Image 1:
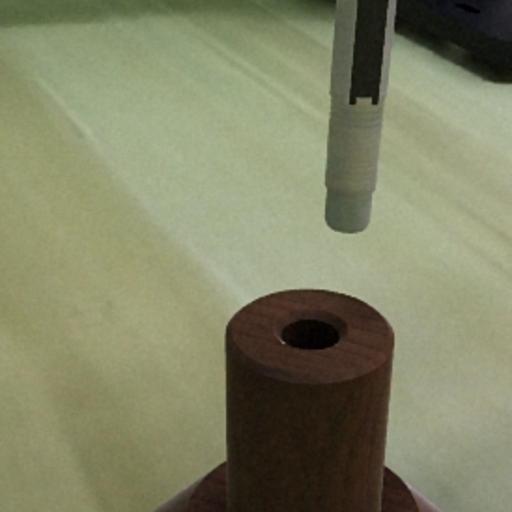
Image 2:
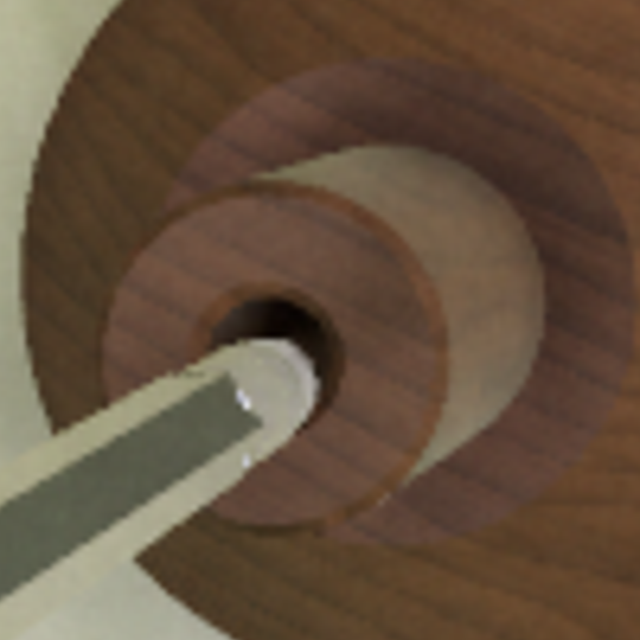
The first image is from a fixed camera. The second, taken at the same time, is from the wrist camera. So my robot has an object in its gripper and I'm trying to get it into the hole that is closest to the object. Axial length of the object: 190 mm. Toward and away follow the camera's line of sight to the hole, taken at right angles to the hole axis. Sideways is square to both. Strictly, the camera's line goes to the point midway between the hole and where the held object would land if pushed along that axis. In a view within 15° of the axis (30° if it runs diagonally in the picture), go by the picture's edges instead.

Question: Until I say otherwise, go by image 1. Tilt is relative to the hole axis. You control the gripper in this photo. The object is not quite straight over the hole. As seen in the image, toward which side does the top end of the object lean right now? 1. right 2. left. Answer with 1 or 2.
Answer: 1

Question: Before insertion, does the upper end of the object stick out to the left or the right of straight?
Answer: right

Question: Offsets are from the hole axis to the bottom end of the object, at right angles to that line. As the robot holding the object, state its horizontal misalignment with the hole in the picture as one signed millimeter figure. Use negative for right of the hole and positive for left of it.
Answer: -5 mm

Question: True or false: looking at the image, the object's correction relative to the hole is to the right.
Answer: False

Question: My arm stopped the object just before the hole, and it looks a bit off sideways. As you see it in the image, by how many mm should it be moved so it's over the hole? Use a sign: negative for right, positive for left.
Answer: +5 mm

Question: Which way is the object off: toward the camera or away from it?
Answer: Away from the camera, 1 mm.

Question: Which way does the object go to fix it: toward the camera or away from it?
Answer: Toward the camera, 1 mm.
